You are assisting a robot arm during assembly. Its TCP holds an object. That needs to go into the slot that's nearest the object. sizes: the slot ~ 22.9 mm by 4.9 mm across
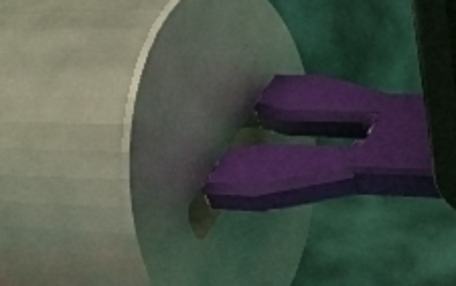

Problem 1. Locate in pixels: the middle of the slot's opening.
(234, 164)
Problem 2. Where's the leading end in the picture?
(240, 139)
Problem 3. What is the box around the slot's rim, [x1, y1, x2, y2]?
[184, 90, 279, 245]
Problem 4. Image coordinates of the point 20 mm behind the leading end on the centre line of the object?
(401, 144)
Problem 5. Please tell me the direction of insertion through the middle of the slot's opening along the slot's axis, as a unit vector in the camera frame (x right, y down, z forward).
[-0.93, -0.06, 0.37]
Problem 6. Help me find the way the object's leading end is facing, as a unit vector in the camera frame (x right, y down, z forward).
[-0.93, -0.07, 0.35]
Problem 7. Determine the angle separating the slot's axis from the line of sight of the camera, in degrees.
60°
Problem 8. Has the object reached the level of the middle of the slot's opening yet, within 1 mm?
yes
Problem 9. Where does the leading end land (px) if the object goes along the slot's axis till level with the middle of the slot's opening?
(236, 139)
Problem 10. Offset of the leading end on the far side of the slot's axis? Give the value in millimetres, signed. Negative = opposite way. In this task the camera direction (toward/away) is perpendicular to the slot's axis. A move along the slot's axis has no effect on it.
0
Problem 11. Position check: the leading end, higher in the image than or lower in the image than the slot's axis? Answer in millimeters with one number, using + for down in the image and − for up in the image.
-3
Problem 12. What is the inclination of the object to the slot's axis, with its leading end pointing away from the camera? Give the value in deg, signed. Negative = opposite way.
-1
